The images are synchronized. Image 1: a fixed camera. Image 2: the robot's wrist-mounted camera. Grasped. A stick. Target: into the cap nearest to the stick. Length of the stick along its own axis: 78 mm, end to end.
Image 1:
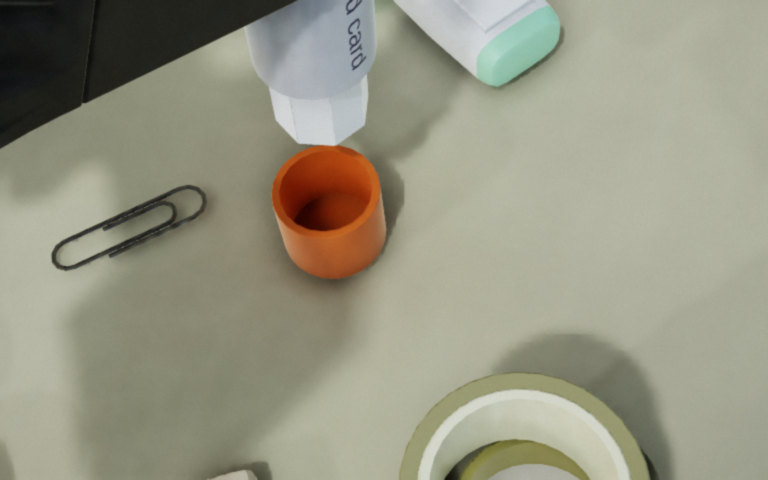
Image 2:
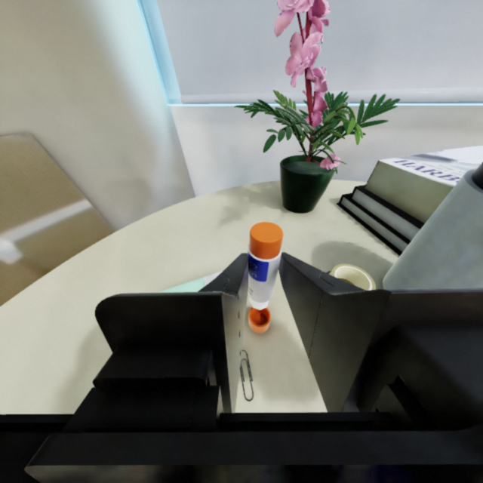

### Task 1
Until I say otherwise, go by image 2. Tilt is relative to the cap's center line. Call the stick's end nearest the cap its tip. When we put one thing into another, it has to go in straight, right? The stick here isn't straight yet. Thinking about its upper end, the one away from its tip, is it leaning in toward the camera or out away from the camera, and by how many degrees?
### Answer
Out away from the camera, 2 degrees.
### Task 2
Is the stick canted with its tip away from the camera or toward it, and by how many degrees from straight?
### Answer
Tip toward the camera, 2°
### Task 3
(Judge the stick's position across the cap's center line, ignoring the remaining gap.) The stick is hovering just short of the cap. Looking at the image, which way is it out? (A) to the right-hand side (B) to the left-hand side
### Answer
B
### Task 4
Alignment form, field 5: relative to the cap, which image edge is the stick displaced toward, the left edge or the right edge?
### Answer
Left edge
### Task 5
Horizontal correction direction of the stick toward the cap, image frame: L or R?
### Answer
R
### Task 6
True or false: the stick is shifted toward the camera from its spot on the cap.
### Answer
False
